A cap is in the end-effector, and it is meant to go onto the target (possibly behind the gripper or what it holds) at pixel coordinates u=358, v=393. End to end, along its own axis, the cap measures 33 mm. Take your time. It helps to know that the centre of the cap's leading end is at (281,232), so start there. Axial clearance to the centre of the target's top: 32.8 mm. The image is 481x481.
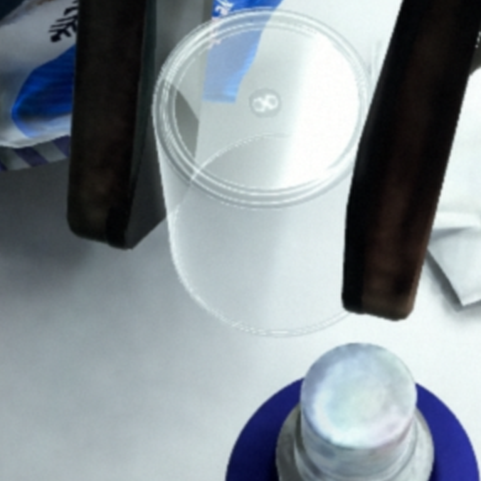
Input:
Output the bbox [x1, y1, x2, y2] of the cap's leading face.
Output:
[170, 133, 391, 338]

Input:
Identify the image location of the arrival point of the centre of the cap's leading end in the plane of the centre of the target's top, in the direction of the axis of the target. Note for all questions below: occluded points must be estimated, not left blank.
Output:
(293,335)

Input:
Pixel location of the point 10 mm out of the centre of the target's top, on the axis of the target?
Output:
(359,369)

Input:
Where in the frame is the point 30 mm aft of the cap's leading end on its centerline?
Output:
(267,117)

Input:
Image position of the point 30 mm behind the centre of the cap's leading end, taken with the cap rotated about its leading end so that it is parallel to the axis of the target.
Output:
(264,80)

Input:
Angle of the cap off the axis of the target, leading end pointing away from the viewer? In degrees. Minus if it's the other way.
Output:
8

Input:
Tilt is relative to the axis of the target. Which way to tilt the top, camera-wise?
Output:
Away from the camera.

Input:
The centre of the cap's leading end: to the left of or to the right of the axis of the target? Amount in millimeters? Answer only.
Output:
Left, 9.6 mm

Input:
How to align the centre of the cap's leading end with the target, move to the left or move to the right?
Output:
Right

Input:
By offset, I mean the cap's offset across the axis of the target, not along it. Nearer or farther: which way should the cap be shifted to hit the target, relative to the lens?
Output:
Nearer

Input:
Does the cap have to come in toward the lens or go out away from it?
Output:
in

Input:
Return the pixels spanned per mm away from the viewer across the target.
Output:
6.3
